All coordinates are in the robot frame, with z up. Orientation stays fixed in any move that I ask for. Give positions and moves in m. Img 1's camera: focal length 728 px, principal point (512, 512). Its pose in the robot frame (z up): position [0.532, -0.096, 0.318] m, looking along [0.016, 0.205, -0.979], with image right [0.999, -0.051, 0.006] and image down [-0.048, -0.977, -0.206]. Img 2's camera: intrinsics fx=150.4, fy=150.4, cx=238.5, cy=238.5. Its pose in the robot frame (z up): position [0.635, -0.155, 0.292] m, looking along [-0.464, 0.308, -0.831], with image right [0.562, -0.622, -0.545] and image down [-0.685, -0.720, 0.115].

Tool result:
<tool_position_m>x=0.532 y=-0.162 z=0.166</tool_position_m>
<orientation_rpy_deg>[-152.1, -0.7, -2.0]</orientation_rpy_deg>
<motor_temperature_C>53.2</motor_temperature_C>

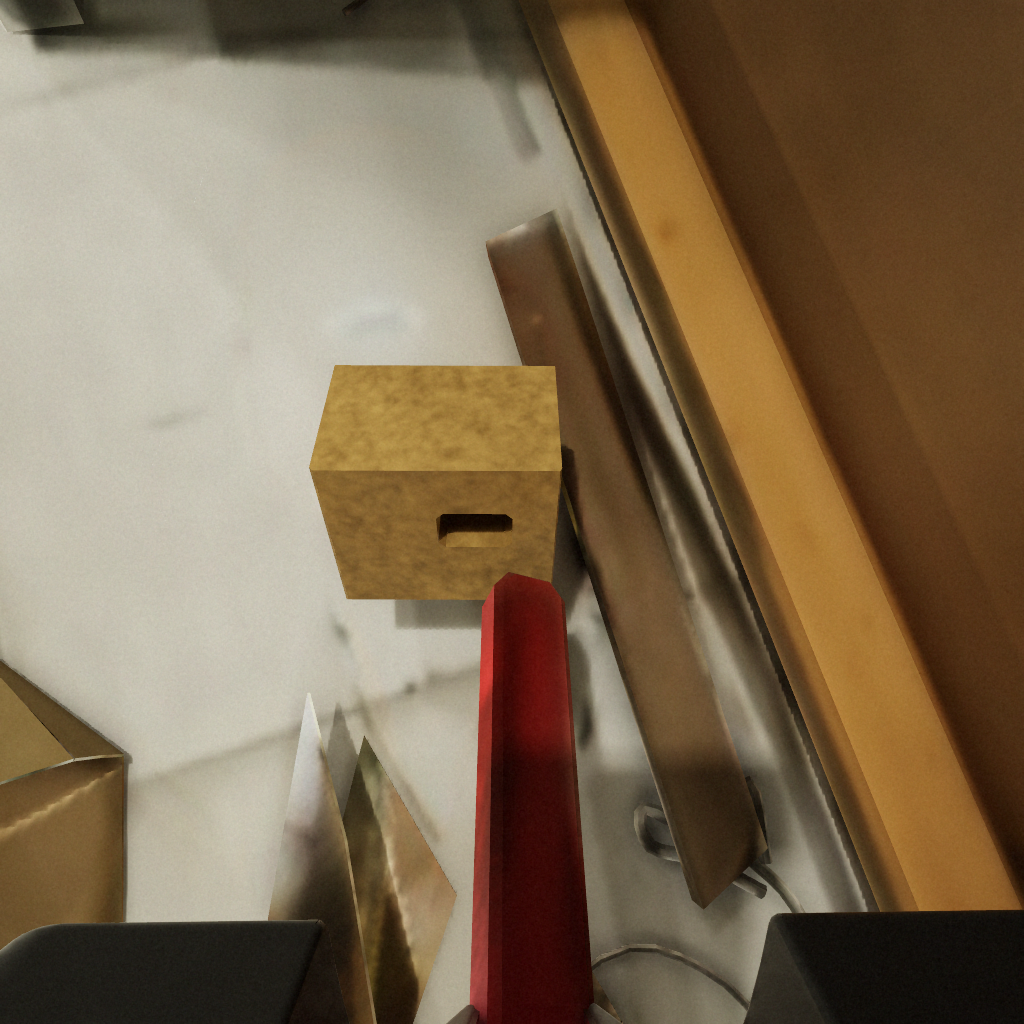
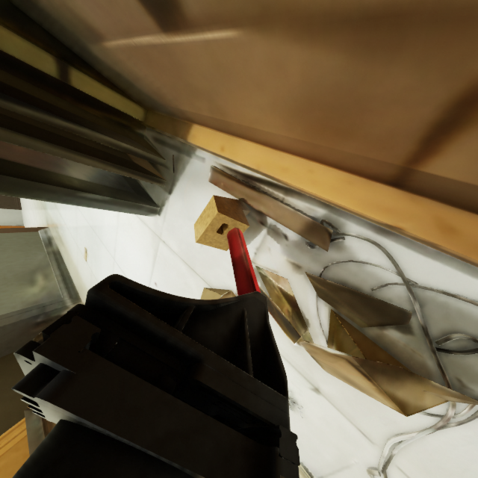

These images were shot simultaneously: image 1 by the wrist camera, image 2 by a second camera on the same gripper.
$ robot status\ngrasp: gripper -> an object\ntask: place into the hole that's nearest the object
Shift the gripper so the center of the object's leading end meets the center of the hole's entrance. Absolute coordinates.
x=0.519 y=-0.144 z=0.163
